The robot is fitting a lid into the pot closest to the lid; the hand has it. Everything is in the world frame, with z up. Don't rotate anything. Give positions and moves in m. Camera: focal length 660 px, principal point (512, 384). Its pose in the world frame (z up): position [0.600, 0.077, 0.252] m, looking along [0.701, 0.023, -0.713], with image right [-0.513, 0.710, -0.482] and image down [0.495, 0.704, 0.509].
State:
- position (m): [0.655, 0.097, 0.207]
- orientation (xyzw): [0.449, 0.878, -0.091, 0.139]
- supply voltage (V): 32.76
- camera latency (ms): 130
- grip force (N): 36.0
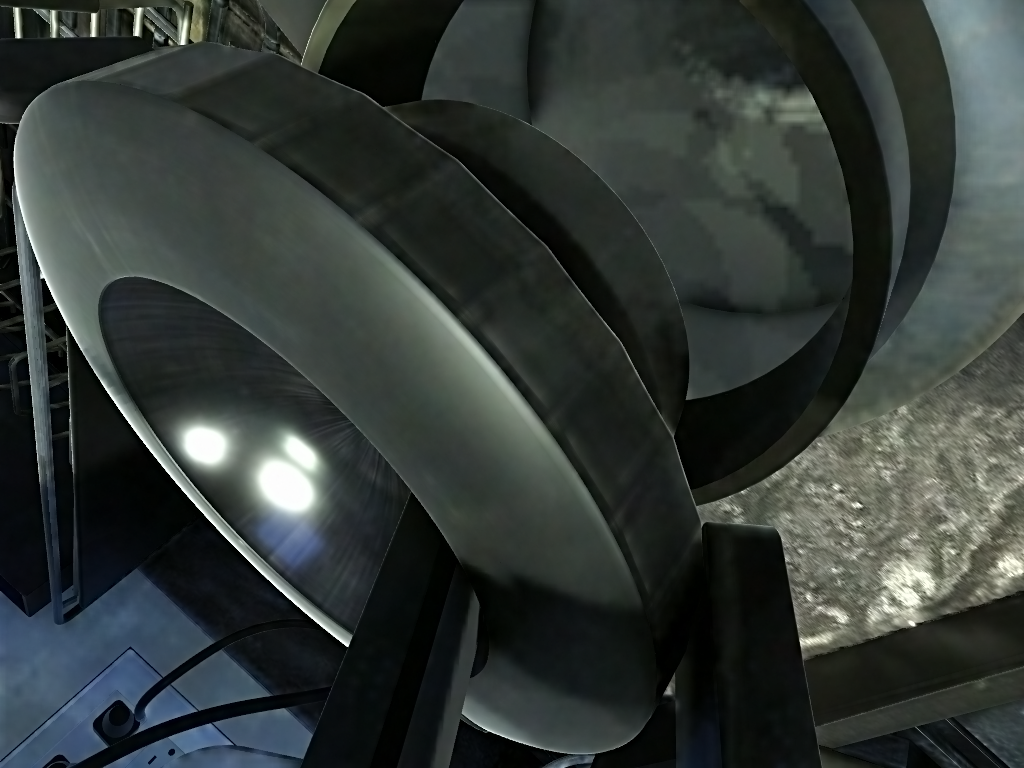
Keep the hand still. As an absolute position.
[0.655, 0.097, 0.207]
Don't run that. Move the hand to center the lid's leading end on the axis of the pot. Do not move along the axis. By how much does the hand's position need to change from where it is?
[-0.004, -0.001, 0.000]
